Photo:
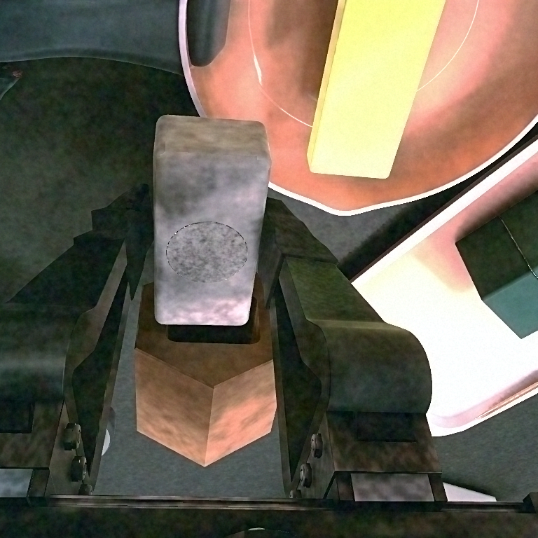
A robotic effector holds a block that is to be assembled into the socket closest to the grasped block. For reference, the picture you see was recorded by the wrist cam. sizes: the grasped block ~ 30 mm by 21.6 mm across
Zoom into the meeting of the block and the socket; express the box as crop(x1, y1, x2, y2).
crop(80, 100, 390, 410)
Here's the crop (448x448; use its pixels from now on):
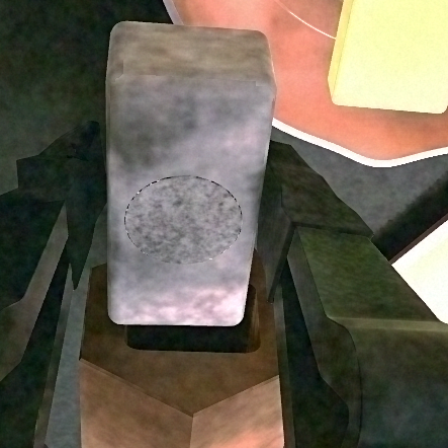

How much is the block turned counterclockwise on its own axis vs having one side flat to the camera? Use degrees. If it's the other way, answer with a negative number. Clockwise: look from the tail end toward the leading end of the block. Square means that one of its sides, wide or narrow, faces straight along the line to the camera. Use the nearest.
3

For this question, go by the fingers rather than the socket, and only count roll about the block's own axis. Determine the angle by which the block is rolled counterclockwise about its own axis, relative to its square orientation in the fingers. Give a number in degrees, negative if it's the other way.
1

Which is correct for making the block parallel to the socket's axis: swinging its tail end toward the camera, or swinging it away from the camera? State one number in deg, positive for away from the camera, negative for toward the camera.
0

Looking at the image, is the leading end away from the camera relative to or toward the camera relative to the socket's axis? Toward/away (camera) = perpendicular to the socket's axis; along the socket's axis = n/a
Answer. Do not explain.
Away

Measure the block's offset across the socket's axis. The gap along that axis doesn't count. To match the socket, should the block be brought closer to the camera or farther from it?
Closer

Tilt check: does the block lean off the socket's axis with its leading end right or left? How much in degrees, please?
Right, 1°

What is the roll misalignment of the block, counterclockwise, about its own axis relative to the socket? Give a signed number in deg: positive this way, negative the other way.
1
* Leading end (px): (175, 295)
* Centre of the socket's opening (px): (193, 314)
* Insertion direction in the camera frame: [-0.13, 0.73, 0.67]
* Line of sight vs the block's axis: 44°
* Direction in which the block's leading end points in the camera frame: [-0.12, 0.73, 0.67]
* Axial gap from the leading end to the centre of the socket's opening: 0.4 cm
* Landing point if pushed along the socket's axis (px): (174, 307)
